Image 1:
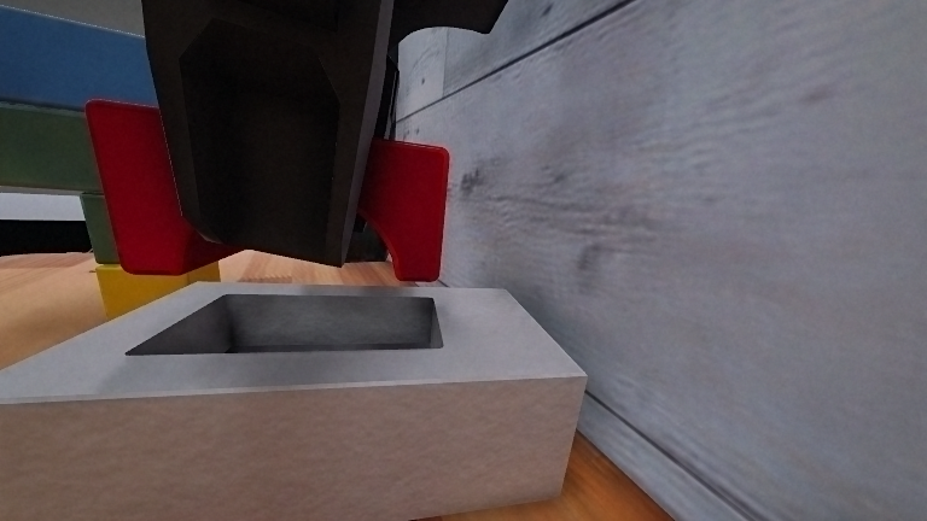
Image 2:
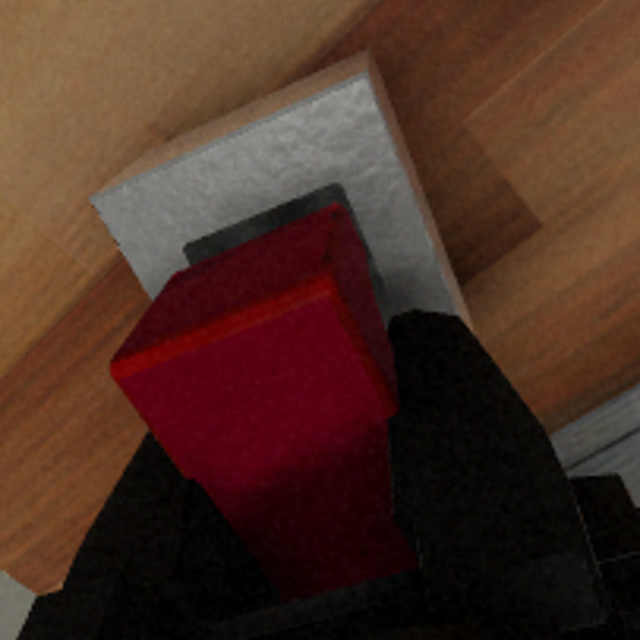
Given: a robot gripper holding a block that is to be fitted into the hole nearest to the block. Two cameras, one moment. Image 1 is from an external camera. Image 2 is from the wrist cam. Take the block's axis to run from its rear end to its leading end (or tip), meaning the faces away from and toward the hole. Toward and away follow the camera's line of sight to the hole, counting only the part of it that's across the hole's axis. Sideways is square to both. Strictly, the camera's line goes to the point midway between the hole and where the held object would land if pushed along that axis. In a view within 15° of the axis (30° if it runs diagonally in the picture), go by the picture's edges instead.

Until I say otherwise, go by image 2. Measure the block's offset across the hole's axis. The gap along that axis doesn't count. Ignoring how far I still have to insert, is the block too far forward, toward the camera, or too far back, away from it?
It's too far forward.
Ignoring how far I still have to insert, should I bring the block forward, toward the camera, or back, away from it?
I should bring it back.
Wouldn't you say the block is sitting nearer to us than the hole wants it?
Yes
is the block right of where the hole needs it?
yes
